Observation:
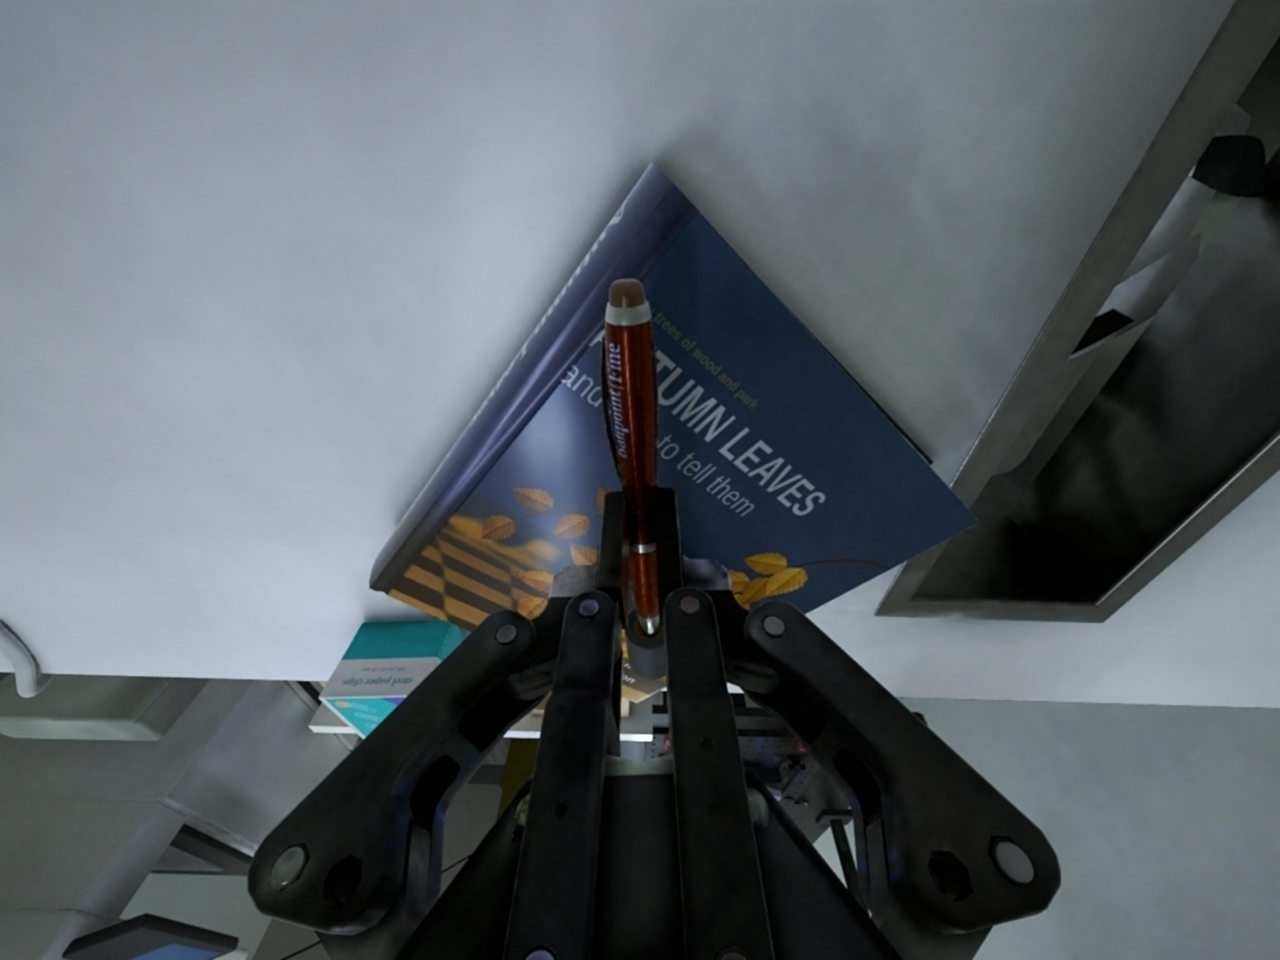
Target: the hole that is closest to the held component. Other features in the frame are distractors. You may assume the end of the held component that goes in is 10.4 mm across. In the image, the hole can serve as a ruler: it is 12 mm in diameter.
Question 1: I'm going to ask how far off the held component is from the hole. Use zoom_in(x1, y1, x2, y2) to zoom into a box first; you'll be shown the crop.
zoom_in(600, 580, 720, 700)
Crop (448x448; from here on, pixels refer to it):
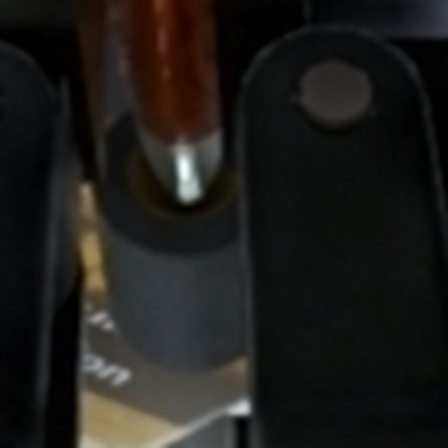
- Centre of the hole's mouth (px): x=184, y=169
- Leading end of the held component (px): x=186, y=187
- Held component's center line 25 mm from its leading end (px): x=176, y=45
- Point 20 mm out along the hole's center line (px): x=176, y=59
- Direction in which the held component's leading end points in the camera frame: [0.06, 0.79, 0.61]
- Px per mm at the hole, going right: 8.8

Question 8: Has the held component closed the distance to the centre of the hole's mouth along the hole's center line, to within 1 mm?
No
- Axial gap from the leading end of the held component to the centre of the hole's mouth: 3 mm
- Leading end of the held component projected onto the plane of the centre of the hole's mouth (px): x=188, y=201

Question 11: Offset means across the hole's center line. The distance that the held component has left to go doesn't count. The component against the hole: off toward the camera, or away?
toward the camera

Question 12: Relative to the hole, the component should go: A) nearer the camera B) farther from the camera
B
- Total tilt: 0°
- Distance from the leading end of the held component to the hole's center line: 4 mm
